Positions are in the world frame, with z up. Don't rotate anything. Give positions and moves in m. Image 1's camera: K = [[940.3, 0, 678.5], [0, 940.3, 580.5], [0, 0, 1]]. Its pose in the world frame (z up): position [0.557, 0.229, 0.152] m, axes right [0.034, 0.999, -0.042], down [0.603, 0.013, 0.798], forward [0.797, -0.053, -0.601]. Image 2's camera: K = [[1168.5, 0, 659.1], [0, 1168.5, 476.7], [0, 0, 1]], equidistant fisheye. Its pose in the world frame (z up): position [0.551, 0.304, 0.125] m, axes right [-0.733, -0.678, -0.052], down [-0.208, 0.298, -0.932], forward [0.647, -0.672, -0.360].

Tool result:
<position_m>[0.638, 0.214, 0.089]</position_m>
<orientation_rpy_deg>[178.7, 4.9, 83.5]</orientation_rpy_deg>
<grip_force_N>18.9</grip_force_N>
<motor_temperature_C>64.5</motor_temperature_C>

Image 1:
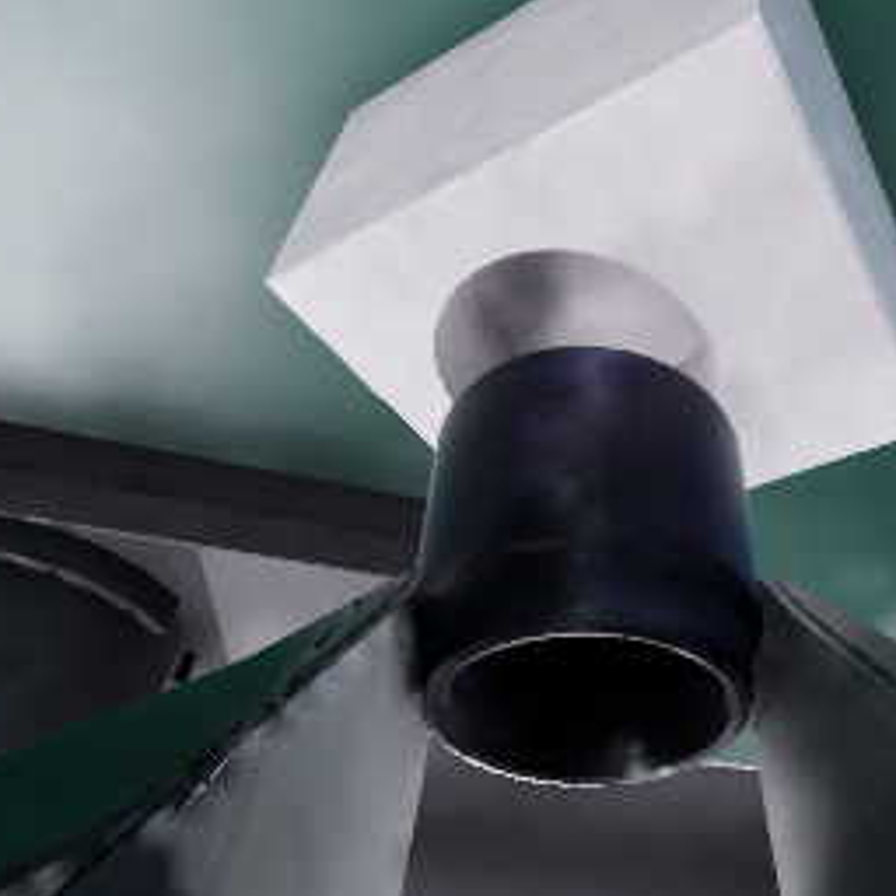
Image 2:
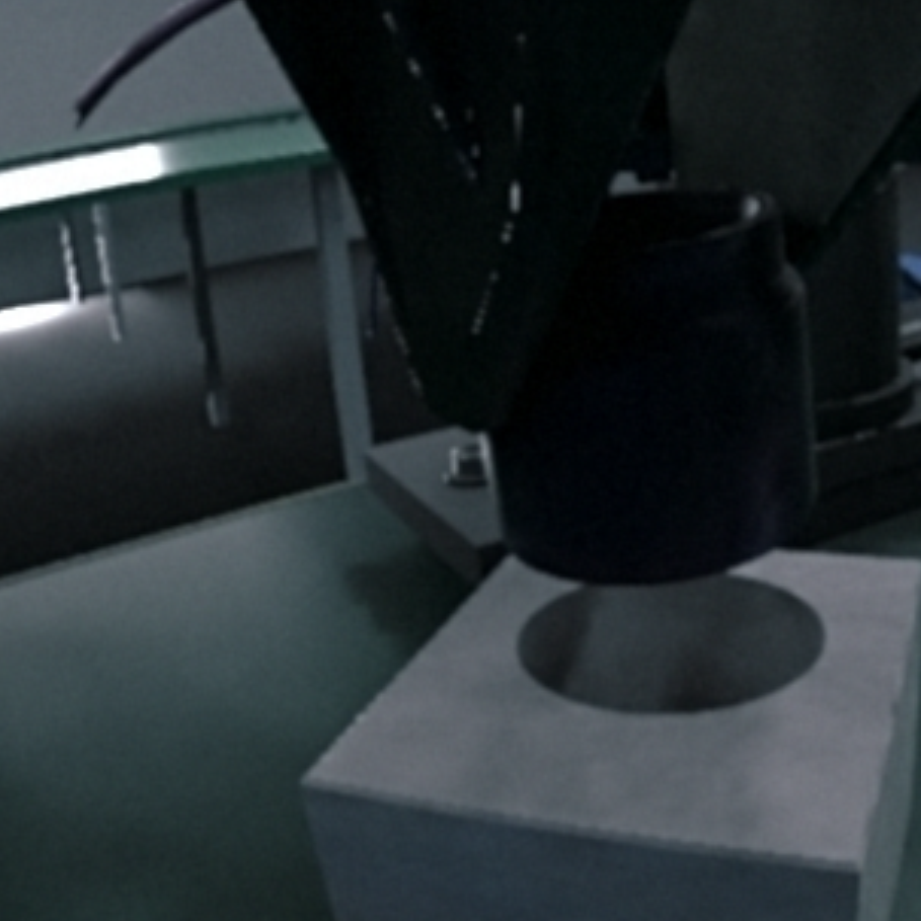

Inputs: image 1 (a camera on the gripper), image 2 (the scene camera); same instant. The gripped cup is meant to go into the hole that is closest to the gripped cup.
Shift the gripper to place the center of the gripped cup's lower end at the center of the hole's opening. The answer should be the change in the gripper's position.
[0.003, -0.004, -0.020]
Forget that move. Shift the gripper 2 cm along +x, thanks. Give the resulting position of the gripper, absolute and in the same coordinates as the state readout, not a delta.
[0.658, 0.214, 0.089]
